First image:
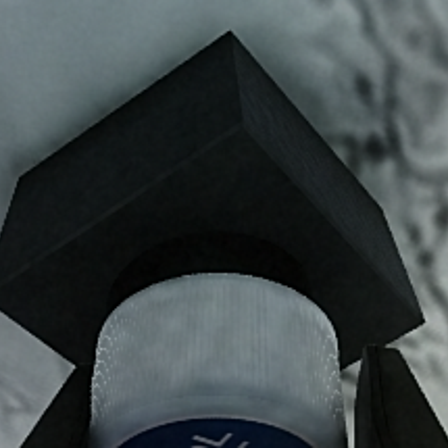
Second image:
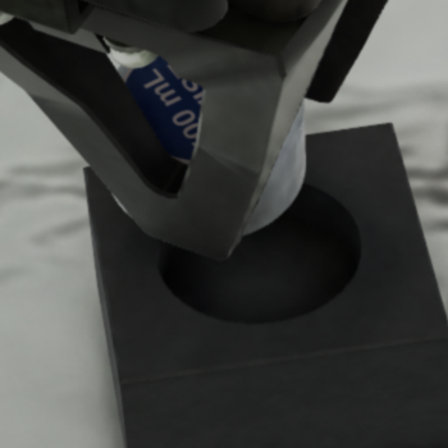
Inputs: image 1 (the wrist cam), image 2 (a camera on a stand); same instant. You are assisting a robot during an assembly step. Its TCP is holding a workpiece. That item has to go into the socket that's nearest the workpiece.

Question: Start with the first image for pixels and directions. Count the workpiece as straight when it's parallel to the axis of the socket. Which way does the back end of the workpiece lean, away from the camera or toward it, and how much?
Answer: Away from the camera, 5 degrees.
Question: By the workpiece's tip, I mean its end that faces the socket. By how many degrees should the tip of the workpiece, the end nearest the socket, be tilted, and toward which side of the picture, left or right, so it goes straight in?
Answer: 4° to the left
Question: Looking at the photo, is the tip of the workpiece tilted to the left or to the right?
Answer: To the right.
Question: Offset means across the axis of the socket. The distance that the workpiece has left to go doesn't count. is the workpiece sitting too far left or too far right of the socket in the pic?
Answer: too far right
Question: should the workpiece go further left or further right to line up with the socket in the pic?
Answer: further left
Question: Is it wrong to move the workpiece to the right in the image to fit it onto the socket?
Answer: Yes
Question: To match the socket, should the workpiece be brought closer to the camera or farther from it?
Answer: Farther
